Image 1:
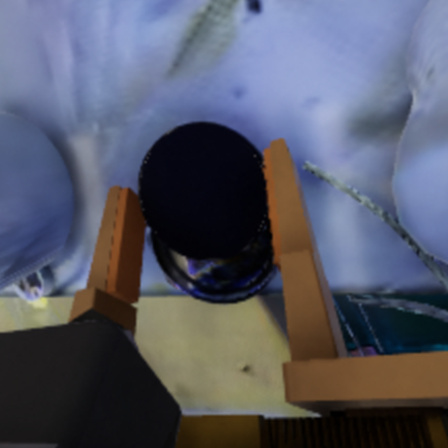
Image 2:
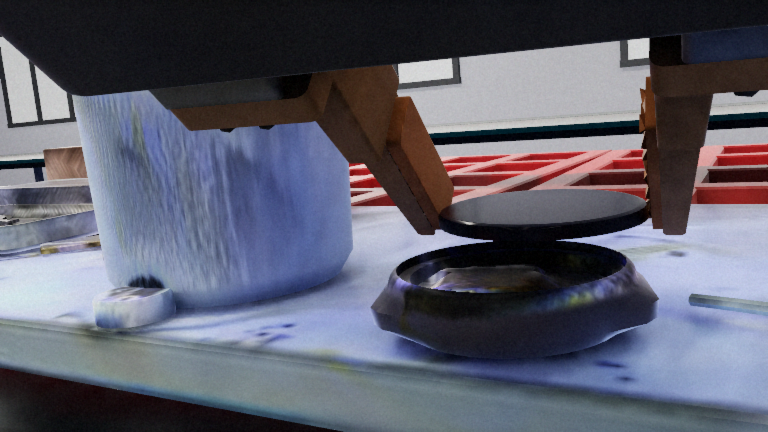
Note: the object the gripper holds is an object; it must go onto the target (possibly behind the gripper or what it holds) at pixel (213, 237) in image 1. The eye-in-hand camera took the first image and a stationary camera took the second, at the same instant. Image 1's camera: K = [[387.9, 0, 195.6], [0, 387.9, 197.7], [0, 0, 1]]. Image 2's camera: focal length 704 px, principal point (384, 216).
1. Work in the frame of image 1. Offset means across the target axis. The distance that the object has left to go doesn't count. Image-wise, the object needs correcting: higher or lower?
Lower
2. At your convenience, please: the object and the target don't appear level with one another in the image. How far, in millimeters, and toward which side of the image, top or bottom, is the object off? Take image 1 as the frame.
Toward the top, 17 mm
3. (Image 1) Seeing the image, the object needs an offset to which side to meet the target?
The right
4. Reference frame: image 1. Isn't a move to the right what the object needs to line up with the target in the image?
Yes
